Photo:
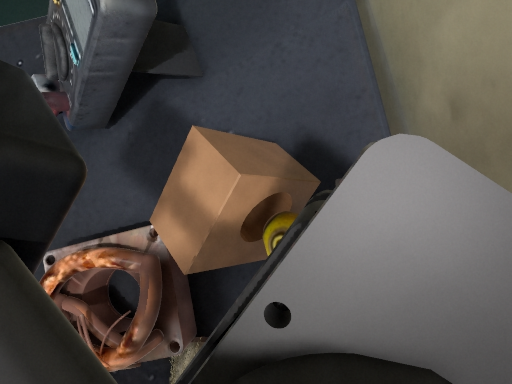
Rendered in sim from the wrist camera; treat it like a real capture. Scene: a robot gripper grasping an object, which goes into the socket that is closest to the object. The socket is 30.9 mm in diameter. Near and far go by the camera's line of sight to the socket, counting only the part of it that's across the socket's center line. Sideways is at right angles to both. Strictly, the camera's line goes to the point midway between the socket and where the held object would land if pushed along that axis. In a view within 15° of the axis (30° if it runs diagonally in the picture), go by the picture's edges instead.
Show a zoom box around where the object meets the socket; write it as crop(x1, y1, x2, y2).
crop(230, 160, 330, 260)
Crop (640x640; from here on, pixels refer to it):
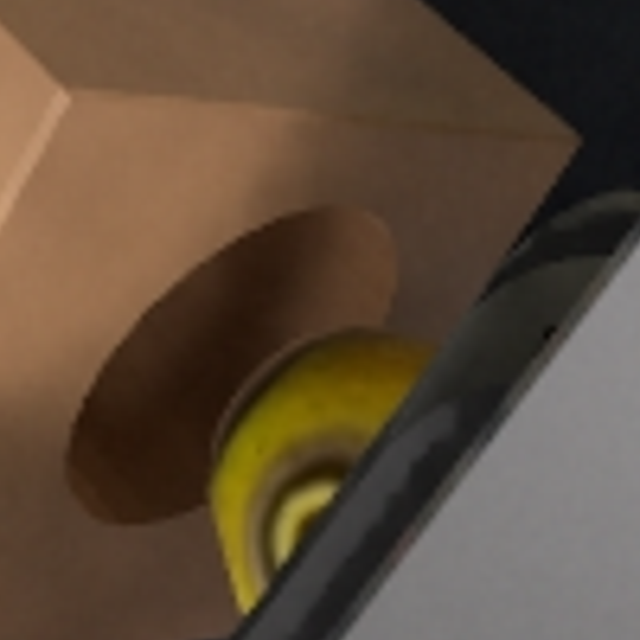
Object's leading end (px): (270, 395)
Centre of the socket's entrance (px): (237, 371)
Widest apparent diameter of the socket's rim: 417 px
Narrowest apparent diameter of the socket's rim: 198 px
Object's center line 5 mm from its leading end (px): (317, 438)
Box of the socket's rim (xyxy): [65, 206, 397, 526]
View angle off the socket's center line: 62°
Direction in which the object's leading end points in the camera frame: [-0.67, -0.60, 0.43]
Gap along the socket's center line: 2.4 mm
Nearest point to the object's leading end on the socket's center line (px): (256, 391)
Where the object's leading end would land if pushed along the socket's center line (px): (251, 375)
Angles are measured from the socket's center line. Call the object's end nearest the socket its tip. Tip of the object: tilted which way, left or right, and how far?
4° to the left
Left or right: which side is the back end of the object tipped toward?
Right
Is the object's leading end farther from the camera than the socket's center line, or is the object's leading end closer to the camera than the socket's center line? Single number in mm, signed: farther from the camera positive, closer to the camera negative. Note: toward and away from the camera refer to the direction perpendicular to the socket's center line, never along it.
2.0
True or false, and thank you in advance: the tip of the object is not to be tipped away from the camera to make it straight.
False
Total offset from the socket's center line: 2.1 mm
